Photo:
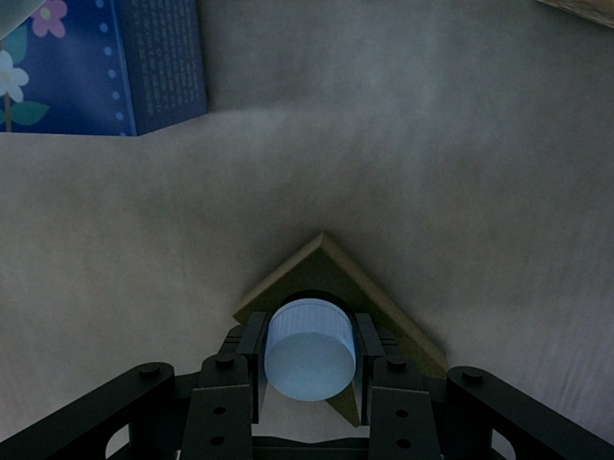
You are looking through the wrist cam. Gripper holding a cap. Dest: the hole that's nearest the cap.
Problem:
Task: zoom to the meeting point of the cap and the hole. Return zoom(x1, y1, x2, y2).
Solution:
zoom(220, 210, 390, 380)
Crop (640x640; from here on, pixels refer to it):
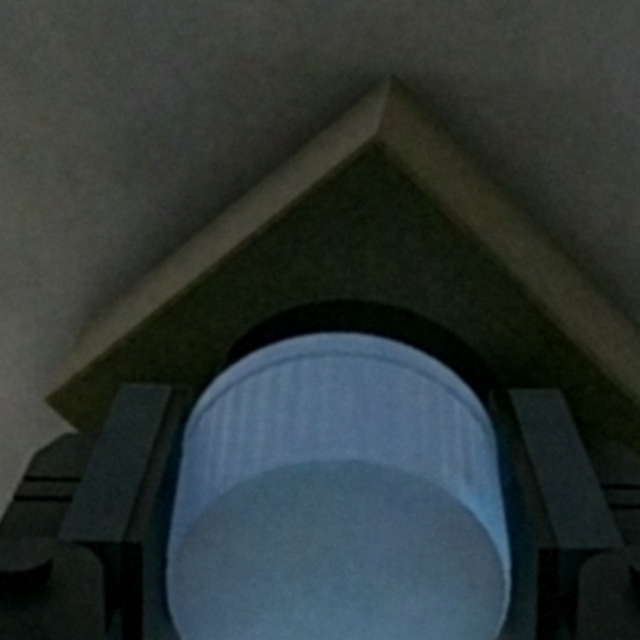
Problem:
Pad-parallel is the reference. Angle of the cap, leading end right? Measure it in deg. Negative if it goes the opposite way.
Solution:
0
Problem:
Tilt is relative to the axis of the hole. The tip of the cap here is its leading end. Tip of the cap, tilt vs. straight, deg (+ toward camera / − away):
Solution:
-2°
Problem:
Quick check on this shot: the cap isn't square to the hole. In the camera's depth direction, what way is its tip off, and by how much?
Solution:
Away from the camera, 2°
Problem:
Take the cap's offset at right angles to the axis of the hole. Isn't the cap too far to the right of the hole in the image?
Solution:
No
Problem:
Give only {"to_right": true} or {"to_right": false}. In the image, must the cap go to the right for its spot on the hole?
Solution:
{"to_right": true}
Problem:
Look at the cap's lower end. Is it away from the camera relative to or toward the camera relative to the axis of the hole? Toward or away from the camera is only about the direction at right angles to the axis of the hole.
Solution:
toward
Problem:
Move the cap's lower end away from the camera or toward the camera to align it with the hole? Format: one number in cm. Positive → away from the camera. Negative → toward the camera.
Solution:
0.51
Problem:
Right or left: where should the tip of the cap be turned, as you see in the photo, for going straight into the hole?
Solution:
right
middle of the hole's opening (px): [359, 432]
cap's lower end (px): [339, 464]
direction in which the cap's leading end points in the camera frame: [0.01, -0.41, 0.91]
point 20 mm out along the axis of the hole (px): [329, 563]
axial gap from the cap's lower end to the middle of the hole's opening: 1.21 cm
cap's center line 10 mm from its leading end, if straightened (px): [322, 534]
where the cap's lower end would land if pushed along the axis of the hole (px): [357, 391]
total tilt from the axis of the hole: 8°
